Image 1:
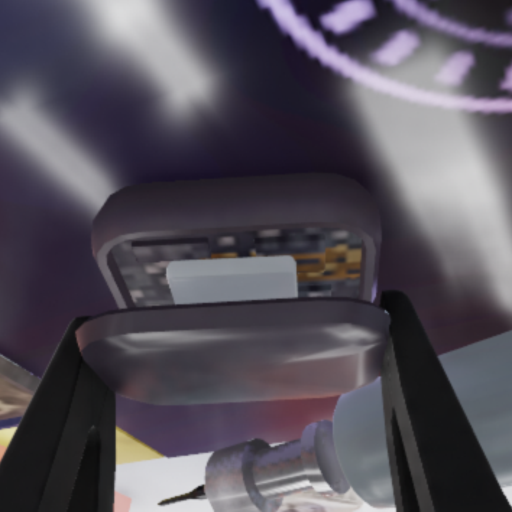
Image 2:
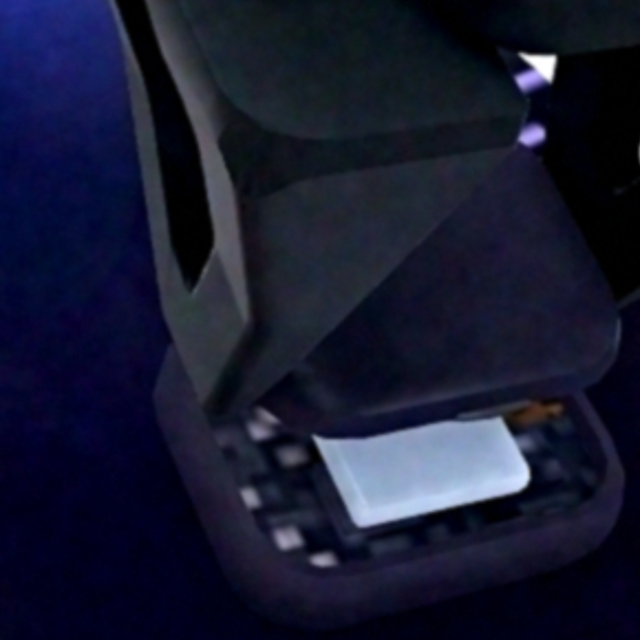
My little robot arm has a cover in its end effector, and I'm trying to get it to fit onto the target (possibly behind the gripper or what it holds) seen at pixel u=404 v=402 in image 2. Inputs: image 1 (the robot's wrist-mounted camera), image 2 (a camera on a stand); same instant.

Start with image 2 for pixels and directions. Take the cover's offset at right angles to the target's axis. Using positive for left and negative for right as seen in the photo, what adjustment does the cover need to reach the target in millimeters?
-4 mm

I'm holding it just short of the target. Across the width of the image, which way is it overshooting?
To the left.

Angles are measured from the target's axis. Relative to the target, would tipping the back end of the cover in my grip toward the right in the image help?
No

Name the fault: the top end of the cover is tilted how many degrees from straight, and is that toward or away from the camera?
5 degrees toward the camera

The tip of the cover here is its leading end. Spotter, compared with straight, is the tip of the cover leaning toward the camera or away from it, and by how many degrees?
Away from the camera, 5°

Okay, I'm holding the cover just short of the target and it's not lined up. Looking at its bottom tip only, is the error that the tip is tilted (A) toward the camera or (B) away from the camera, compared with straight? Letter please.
B

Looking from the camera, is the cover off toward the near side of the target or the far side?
Far side

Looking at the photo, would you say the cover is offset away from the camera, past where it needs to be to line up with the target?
Yes

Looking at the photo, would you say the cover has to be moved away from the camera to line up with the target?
No
